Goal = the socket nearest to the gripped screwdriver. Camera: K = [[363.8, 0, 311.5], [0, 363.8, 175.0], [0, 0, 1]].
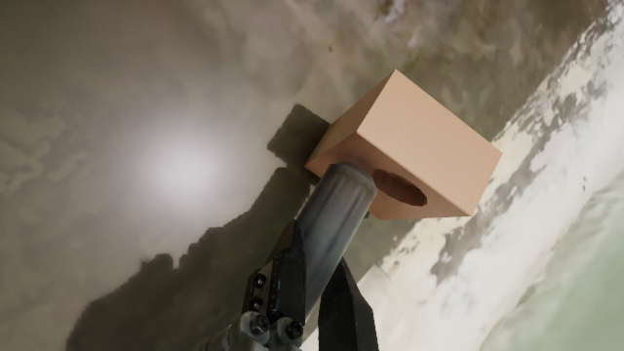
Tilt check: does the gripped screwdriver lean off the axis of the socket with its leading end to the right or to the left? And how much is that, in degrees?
0°

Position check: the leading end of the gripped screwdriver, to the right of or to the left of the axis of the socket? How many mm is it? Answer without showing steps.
20.3 mm left

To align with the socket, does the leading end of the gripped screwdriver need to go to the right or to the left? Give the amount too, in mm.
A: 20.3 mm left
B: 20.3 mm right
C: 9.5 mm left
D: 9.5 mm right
B
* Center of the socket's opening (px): [396, 188]
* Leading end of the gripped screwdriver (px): [357, 172]
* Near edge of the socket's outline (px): [404, 178]
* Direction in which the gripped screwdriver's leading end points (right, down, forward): [0.52, -0.81, 0.26]
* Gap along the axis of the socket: 2.6 mm
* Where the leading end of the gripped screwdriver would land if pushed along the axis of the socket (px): [359, 168]
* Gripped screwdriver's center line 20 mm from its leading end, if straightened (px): [336, 206]
